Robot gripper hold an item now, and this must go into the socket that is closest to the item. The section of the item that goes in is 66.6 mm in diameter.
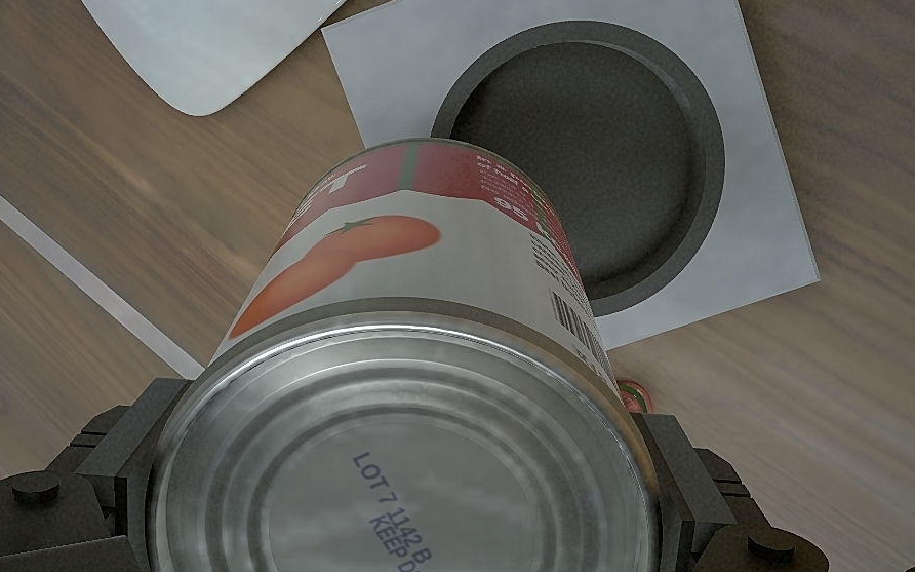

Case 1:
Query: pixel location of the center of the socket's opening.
[573, 174]
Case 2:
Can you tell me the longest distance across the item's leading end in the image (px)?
291
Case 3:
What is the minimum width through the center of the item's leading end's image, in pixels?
275
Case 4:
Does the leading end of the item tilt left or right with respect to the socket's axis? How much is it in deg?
1° left
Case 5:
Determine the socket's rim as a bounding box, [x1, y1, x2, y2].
[445, 40, 706, 301]
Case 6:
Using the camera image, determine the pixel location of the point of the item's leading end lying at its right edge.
[573, 283]
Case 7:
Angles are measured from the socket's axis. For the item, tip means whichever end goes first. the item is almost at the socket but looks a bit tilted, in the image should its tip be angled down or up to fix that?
its tip should be angled down.
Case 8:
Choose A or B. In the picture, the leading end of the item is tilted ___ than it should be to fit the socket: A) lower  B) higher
B
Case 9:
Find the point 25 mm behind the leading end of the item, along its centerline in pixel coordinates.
[421, 324]
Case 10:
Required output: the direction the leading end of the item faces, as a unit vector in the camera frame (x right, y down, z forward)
[0.05, -0.34, 0.94]
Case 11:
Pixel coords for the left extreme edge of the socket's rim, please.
[443, 173]
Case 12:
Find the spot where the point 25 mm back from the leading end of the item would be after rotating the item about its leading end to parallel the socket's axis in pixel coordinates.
[418, 308]
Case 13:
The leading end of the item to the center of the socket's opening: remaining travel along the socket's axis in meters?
Hard to tell when looking along the axis: about 0.0230 to 0.0490 m. A look from the side would help.
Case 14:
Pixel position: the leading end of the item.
[425, 282]
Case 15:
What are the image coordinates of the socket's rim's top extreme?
[578, 39]
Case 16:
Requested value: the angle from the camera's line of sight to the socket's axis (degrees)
8
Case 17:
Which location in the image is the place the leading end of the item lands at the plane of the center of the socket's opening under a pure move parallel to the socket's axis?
[434, 247]
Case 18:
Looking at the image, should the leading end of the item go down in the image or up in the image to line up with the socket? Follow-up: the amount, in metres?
0.0202 m up
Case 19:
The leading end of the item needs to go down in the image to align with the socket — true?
no
